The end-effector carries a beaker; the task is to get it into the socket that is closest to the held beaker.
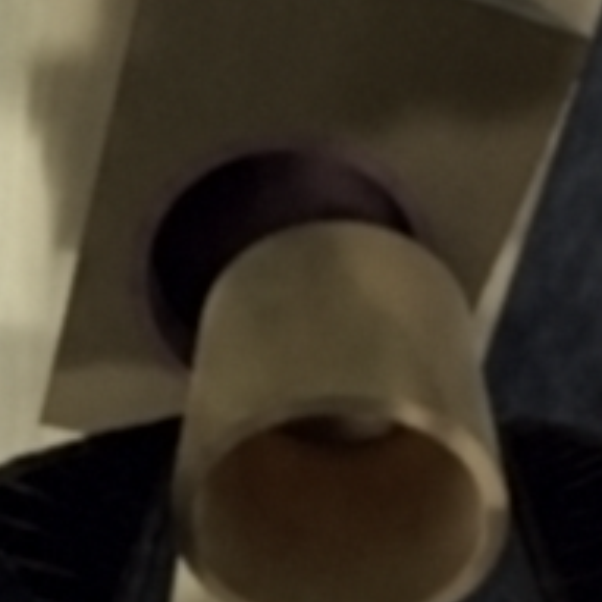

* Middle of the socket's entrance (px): (285,284)
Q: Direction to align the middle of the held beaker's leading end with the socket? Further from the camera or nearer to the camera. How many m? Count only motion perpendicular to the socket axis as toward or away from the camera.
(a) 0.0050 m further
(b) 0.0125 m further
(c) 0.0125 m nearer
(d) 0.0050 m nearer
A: c
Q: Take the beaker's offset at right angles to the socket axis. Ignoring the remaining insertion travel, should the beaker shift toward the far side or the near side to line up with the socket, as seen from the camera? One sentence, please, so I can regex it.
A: It should shift toward the near side.
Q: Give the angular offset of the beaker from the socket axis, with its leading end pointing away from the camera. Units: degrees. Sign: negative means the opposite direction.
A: -6
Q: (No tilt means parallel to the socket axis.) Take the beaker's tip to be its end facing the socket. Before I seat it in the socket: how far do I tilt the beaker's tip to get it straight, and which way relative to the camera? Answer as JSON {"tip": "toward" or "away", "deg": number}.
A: {"tip": "away", "deg": 6}
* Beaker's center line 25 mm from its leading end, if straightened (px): (348,399)
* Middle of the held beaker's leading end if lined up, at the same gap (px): (286,294)
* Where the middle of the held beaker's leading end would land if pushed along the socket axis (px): (334,329)
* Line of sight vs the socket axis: 25°
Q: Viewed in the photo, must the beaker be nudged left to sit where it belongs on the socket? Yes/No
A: Yes
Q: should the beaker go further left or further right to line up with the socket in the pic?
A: further left
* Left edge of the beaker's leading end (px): (204,353)
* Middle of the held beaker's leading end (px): (336,339)
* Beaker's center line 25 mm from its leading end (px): (337,412)
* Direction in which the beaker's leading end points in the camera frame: [0.00, -0.59, 0.81]
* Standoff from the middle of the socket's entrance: 0.0049 m
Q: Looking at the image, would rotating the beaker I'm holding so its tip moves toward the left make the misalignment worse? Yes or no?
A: No
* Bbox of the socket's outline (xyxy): [145, 150, 421, 402]
